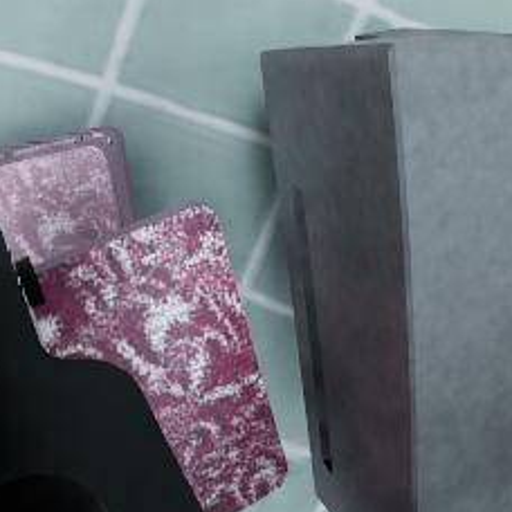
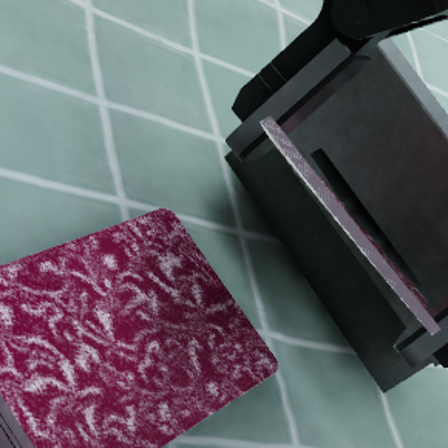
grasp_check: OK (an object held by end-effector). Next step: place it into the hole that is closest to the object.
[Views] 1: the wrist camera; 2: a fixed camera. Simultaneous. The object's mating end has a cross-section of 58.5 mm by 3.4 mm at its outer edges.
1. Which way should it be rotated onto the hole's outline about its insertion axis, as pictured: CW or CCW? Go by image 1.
CW

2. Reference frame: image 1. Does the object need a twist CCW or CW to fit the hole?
It needs a 4.5° twist CW.

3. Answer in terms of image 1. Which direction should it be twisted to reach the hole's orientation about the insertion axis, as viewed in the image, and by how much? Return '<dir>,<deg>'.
clockwise,4.5

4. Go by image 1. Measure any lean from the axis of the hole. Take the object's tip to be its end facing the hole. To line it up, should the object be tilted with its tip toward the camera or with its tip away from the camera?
Tilt it 11.5° with its tip toward the camera.

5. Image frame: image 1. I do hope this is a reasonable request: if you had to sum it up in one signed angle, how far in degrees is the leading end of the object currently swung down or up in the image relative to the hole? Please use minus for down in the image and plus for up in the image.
+10.7°

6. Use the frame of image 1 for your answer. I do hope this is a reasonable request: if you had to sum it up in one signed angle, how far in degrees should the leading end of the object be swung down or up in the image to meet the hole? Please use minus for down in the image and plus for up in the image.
-10.7°

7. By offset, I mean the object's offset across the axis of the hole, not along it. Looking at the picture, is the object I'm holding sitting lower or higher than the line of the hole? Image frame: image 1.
higher

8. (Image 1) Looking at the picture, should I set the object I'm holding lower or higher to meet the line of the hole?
lower

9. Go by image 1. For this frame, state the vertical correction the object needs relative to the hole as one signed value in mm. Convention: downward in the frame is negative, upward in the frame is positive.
-1.9 mm

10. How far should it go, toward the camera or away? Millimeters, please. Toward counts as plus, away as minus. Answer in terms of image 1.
-1.5 mm

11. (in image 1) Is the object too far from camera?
No
